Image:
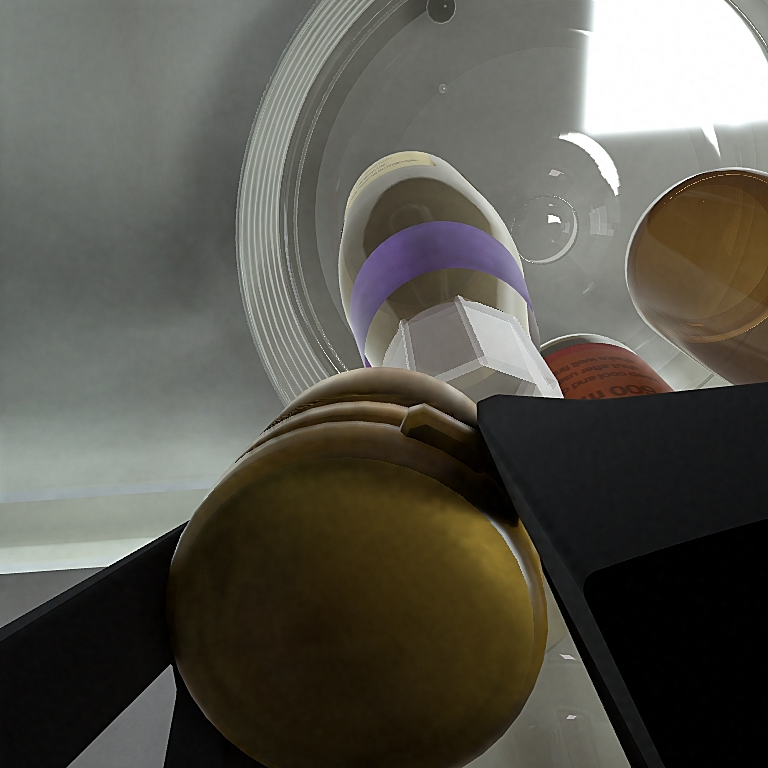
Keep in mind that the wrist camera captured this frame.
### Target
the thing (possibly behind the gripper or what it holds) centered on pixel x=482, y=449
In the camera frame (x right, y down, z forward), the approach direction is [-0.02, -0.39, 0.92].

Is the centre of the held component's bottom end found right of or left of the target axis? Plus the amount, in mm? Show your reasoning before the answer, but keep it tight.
Leading end at (383, 492), target at (482, 449)
Gap along the axis ≈ 9.5 mm
Pushed straight on, it lands at (382, 457)
Its miss has a component of 99.3 px left
Scale that way ≈ 6.99 px/mm
Offset = 99.3 / 6.99 = 14.2 mm
Answer: Left, 14.2 mm
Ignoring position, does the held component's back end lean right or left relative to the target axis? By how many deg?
Left, 4°
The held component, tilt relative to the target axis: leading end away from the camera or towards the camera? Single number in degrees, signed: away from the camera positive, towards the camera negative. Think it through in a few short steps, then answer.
Leading end at (383, 492)
30 mm back along its center line: (355, 612)
If it were straight, that would be at (390, 666)
The difference has a component of 54.0 px towards the camera
At about 8.67 px/mm, that's 54.0 / 8.67 = 6.2 mm
Its back end leans asin(6.2 / 30) = 12° that way, so its leading end points away from the camera
Answer: 12
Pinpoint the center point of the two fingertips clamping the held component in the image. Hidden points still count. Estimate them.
(365, 504)
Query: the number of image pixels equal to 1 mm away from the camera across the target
6.1
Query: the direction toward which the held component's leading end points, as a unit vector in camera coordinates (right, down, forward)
[0.09, -0.20, 0.98]
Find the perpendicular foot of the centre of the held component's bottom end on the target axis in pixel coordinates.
(492, 484)
